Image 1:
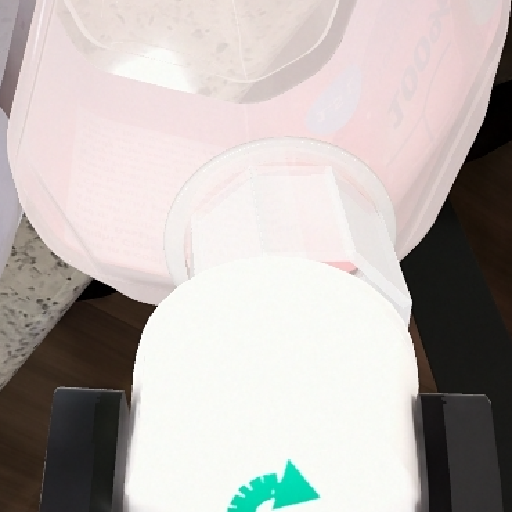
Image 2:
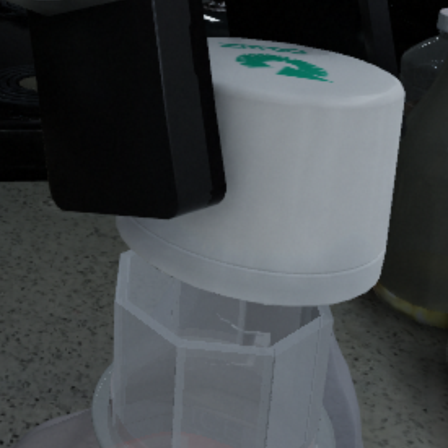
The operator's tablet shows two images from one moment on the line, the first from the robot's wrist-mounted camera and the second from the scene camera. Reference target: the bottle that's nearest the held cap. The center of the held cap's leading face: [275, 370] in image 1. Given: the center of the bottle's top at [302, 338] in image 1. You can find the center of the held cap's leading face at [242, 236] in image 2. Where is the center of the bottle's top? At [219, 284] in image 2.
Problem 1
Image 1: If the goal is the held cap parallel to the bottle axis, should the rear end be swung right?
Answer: Yes
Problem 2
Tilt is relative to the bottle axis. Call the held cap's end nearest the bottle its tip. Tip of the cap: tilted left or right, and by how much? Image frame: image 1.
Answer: Right by 6°
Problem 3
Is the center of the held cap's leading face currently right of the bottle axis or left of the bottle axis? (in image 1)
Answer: Left
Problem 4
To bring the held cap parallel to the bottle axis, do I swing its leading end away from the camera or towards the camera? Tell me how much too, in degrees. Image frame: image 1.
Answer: Towards, 1°
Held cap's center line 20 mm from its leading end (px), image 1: [275, 499]
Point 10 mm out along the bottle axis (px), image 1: [313, 394]
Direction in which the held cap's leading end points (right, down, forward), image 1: [0.03, -0.54, 0.84]
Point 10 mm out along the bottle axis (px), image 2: [224, 216]
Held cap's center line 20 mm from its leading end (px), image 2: [264, 88]
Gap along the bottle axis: 5.6 mm
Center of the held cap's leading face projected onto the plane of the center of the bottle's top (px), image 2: [239, 273]
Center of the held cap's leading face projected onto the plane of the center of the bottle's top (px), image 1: [270, 339]
